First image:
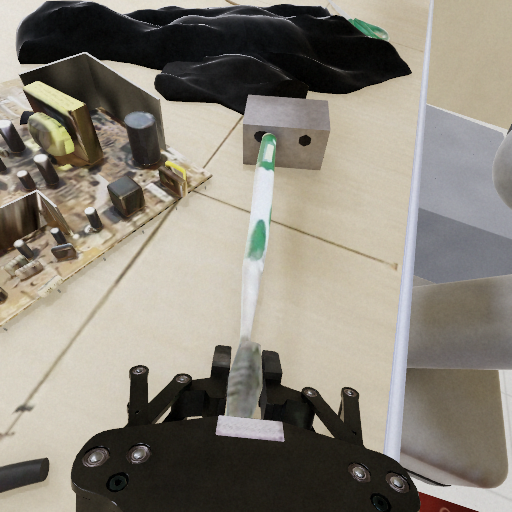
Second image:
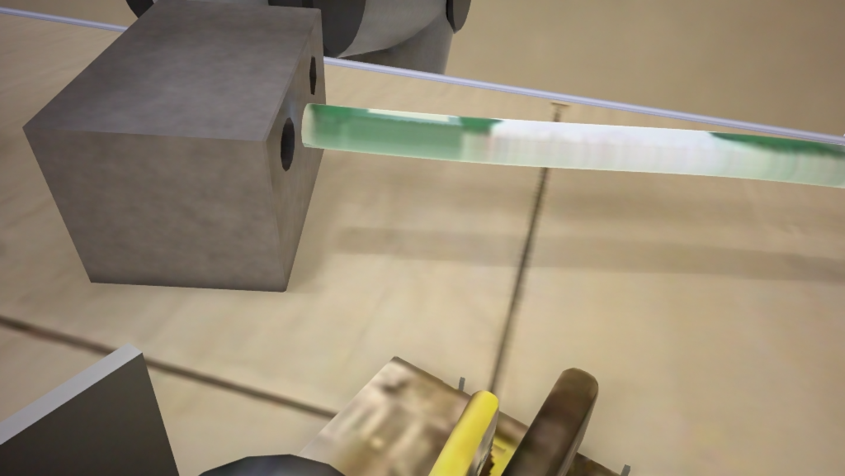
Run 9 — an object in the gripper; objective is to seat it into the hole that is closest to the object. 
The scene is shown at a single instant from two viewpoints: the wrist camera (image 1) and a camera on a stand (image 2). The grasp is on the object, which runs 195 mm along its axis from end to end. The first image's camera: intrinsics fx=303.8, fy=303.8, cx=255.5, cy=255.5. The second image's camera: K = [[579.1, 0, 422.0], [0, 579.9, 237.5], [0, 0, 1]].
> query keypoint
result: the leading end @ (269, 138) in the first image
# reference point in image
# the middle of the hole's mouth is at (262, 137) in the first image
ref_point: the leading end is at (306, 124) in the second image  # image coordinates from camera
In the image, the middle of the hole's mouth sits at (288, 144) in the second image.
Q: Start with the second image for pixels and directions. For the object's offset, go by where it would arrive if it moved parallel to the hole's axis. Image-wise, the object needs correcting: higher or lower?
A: Lower

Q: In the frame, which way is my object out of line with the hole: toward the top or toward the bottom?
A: top

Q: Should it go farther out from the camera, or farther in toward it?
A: Farther in toward the camera, 4 mm.
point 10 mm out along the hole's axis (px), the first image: (261, 145)
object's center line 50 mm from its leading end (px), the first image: (263, 184)
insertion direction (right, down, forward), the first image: [0.09, -0.82, 0.56]
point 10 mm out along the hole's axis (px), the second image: (336, 147)
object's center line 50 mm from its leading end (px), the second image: (540, 144)
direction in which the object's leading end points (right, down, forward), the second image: [-1.00, -0.08, -0.03]
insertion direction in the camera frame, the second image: [-1.00, -0.05, -0.03]
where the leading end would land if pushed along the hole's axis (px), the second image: (292, 124)
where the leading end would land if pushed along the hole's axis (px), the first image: (269, 135)
